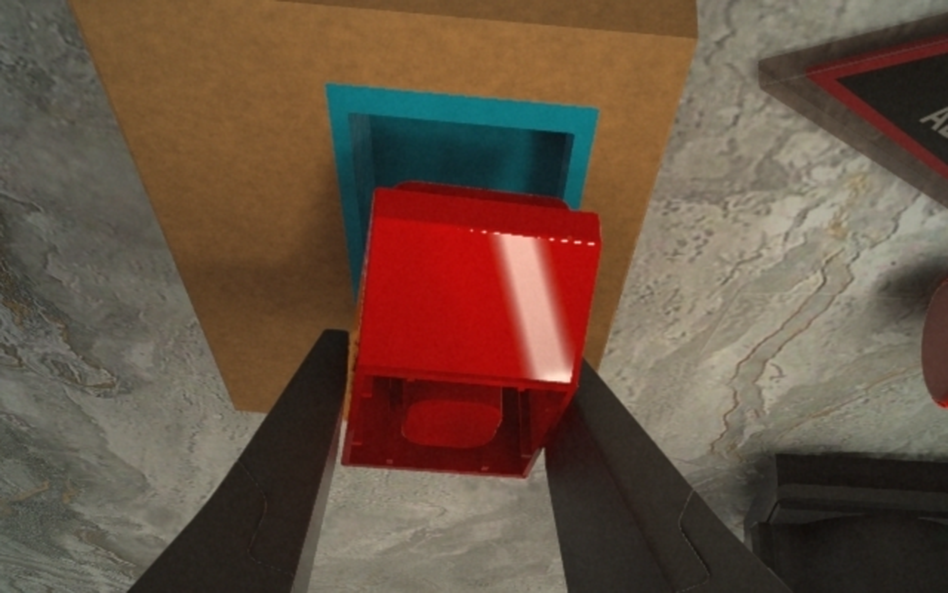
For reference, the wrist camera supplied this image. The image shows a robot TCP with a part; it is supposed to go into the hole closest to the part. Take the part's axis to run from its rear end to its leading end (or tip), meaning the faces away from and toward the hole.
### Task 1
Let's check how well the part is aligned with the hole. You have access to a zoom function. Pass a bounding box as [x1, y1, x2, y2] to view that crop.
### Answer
[160, 0, 730, 570]
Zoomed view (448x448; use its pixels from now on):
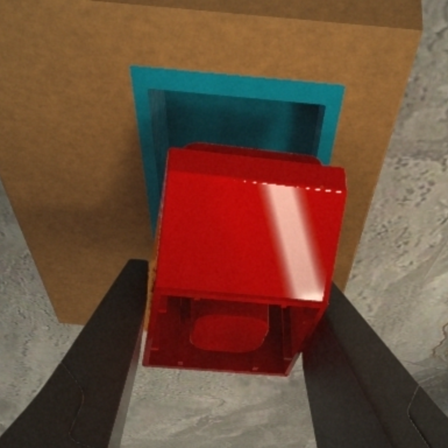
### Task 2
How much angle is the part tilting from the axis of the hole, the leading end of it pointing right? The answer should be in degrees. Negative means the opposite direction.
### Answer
-6
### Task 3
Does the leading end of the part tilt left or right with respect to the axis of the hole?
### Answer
left
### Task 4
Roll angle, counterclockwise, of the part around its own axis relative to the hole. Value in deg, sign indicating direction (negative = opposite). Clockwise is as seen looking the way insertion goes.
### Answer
-9
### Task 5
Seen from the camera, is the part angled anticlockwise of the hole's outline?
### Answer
No
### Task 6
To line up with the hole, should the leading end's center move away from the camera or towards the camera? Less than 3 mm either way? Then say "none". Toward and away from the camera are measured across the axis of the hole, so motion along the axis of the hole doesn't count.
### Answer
none
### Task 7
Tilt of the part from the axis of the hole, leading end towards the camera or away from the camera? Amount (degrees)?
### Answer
away, 3°
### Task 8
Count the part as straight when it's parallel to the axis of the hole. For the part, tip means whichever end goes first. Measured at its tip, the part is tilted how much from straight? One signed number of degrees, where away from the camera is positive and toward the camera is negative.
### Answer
+3°
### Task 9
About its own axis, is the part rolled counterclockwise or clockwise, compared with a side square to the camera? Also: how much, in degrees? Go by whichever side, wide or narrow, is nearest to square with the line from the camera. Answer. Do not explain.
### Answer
clockwise, 9°
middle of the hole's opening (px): (233, 199)
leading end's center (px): (229, 237)
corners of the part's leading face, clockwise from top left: (182, 138), (326, 155), (262, 308), (155, 299)
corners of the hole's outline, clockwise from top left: (147, 88), (326, 104), (295, 278), (167, 266)
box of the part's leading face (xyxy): [155, 138, 326, 308]
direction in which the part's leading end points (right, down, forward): [-0.01, -0.82, 0.57]
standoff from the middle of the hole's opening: 9.7 mm
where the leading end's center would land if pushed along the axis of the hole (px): (233, 200)
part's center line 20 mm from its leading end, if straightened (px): (218, 321)
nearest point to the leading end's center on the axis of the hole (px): (228, 236)
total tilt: 6°
